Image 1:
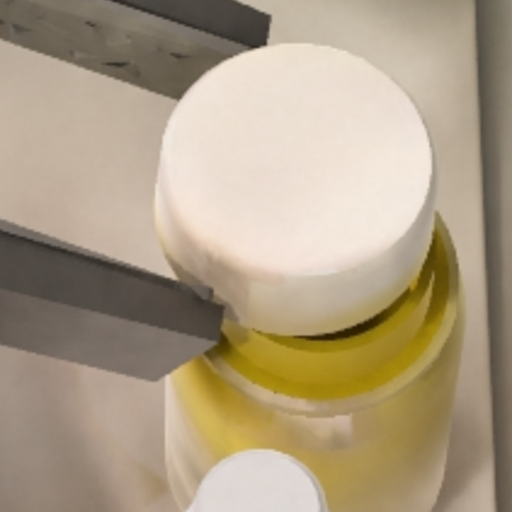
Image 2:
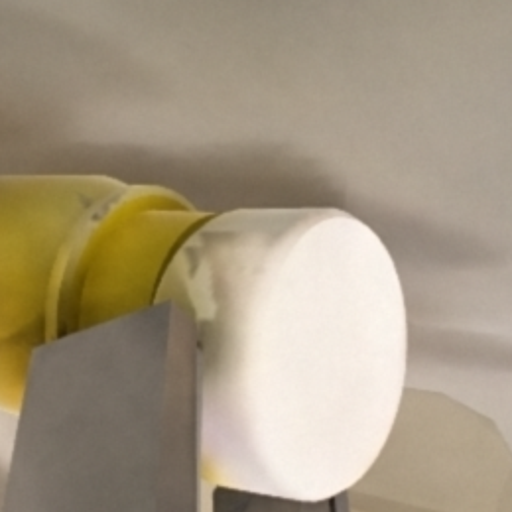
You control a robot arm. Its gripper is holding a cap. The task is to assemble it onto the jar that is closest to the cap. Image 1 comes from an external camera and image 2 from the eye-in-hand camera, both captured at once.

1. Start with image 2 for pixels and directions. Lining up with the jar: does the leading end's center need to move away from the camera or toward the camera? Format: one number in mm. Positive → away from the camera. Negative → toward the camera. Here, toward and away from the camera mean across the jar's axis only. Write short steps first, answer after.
Image 2: leading end at (239, 348), jar at (217, 320)
Image 1: leading end at (293, 216), jar at (322, 245)
Let g be the gap along the axis, d the offset away from image 2's camera, and s the offset downward in image 2
s ≈ 2.8 mm
In image 2 it looks 2.9 mm out along the axis: 0.81 g + 0.58 d - 0.01 s = 2.9
In image 1 it looks 3.0 mm out along the axis: 0.36 g - 0.87 d - 0.34 s = 3.0
Solving: g = 5.3 mm, d = -2.4 mm
Final answer: 2.4
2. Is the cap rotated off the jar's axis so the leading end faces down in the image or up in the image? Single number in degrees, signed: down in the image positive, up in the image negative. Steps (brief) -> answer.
Leading end at (239, 348)
10 mm back along its center line: (312, 354)
If it were straight, that would be at (315, 359)
The difference has a component of 5.5 px up in the image
At about 9.32 px/mm, that's 5.5 / 9.32 = 0.6 mm
Its back end leans asin(0.6 / 10) = 3° that way, so its leading end points down in the image
Final answer: 3
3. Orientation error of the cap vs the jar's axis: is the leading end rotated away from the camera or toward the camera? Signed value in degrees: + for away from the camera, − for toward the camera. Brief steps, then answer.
If it were straight, the cap would be seen about 56° from end-on
It's seen about 51° from end-on
Its back end leans 56 - 51 = 5° toward the camera, so its leading end points away from the camera
Final answer: 5
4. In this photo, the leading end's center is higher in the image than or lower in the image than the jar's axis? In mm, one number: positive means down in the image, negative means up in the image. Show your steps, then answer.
Leading end at (239, 348), jar at (217, 320)
Gap along the axis ≈ 5.2 mm
Pushed straight on, it lands at (202, 342)
Its miss has a component of 23.3 px down in the image
Scale that way ≈ 8.4 px/mm
Offset = 23.3 / 8.4 = 2.8 mm
Final answer: 2.8
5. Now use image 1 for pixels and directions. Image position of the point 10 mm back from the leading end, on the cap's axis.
(298, 175)
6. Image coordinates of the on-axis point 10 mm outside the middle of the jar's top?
(324, 213)
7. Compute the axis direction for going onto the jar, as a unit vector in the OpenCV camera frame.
[-0.06, 0.36, 0.93]
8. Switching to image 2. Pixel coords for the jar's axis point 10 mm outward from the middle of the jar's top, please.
(288, 330)
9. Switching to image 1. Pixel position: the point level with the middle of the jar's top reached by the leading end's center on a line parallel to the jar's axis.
(292, 233)
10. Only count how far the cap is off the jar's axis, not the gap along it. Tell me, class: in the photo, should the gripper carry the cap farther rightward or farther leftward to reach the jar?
It should carry it farther rightward.
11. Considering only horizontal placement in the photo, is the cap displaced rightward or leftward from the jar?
It's displaced leftward.
